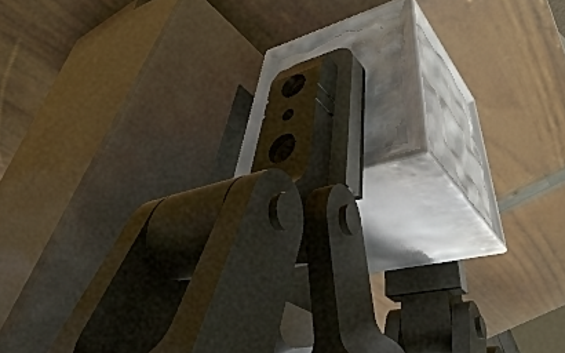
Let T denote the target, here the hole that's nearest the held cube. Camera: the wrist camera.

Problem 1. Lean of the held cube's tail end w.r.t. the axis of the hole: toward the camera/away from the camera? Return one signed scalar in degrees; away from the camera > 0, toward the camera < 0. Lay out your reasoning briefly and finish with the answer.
Leading end at (301, 161)
50 mm back along its center line: (452, 121)
If it were straight, that would be at (451, 121)
The difference has a component of 0.6 px away from the camera
At about 0.92 px/mm, that's 0.6 / 0.92 = 0.7 mm
Its tail end leans asin(0.7 / 50) = 1° that way, so its leading end points toward the camera
Final answer: 1
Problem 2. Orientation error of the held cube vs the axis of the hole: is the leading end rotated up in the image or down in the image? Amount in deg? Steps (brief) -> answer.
Leading end at (301, 161)
50 mm back along its center line: (452, 121)
If it were straight, that would be at (451, 121)
The difference has a component of 0.2 px up in the image
At about 3.83 px/mm, that's 0.2 / 3.83 = 0.1 mm
Its tail end leans asin(0.1 / 50) = 0° that way
Final answer: 0 degrees
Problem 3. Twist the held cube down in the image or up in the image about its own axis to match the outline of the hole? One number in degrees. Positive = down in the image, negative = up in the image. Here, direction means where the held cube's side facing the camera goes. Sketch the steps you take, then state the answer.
Across its leading end, its midline runs from (288, 246) to (310, 96)
Matched to the hole, that would run from (289, 246) to (310, 96)
So it's rolled about 1° up in the image
Final answer: 1
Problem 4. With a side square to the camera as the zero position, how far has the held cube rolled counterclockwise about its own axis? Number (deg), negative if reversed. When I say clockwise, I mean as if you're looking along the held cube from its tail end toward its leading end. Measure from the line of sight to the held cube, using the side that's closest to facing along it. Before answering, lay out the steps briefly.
Across its leading end, its midline runs from (288, 246) to (310, 96)
Square to the camera, that would run from (319, 247) to (284, 83)
So it's rolled about 36° clockwise
Final answer: -36
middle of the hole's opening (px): (275, 195)
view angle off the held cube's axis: 57 degrees
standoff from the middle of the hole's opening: 12.3 mm
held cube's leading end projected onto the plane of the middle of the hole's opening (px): (270, 169)
